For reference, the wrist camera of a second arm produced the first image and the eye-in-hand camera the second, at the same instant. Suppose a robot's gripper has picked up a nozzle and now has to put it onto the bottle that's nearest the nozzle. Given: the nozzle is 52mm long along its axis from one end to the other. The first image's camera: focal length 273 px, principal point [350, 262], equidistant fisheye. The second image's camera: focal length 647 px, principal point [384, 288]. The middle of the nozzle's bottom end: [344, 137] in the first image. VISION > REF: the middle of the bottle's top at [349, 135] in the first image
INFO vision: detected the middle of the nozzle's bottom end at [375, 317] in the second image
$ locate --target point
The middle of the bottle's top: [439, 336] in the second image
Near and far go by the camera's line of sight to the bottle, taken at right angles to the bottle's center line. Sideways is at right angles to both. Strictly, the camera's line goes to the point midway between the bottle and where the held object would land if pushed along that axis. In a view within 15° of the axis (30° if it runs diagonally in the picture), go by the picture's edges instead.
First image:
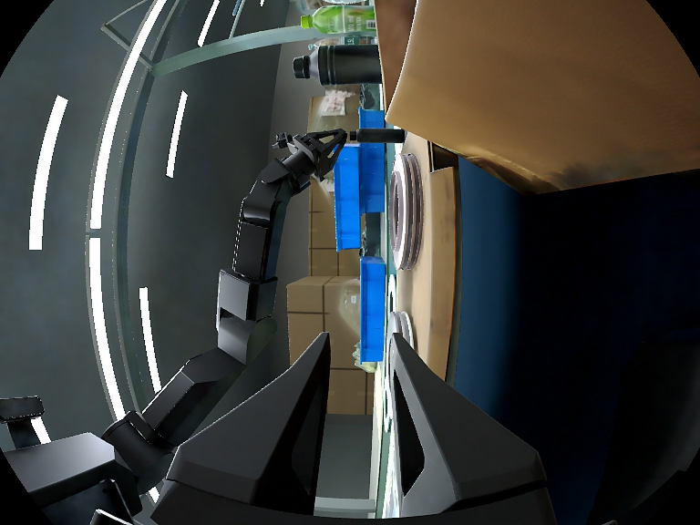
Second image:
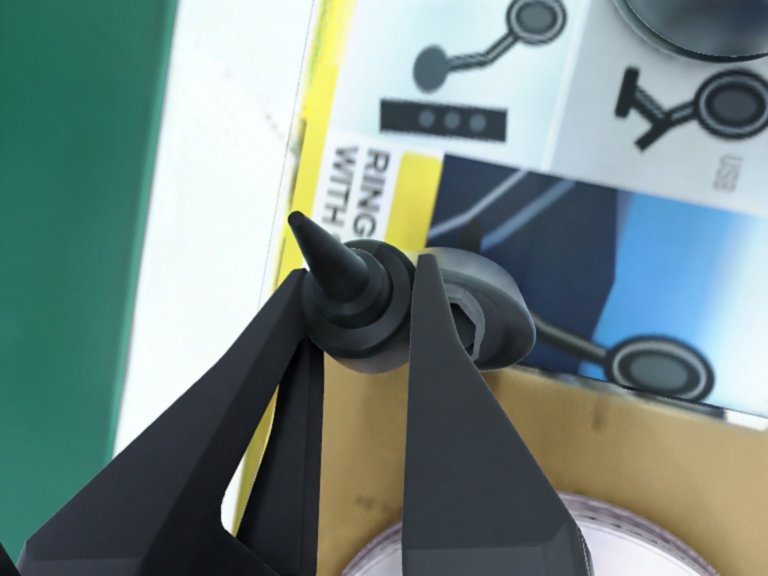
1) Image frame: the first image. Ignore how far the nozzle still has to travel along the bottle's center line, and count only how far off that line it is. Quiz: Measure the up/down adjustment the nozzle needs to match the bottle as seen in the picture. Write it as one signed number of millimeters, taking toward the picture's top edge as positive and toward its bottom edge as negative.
+3.3 mm
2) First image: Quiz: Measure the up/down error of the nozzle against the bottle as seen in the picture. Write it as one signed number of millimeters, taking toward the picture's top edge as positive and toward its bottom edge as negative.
-3.3 mm
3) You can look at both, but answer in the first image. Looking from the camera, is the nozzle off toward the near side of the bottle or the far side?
Far side
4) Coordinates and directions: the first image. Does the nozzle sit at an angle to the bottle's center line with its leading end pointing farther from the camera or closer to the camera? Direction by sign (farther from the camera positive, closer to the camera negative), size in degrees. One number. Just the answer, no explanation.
-21
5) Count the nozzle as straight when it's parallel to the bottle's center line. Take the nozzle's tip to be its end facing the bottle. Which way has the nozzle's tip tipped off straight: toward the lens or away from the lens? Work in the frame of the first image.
Toward the lens, by 21°.
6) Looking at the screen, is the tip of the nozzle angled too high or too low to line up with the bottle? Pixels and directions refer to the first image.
Too low
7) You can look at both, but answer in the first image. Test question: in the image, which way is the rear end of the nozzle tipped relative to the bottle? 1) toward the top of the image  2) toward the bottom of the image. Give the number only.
1
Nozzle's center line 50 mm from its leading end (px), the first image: [324, 131]
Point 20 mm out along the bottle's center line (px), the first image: [340, 136]
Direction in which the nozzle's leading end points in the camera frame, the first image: [0.88, 0.42, -0.20]
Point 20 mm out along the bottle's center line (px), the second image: [433, 355]
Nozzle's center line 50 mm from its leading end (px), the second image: [300, 224]
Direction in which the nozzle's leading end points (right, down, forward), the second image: [0.22, 0.33, 0.92]
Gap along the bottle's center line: 11.3 mm
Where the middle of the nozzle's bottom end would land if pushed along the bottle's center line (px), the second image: [383, 309]
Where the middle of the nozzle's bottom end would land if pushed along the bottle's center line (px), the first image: [350, 137]
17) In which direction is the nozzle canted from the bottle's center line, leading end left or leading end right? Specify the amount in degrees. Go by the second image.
Right, 5 deg
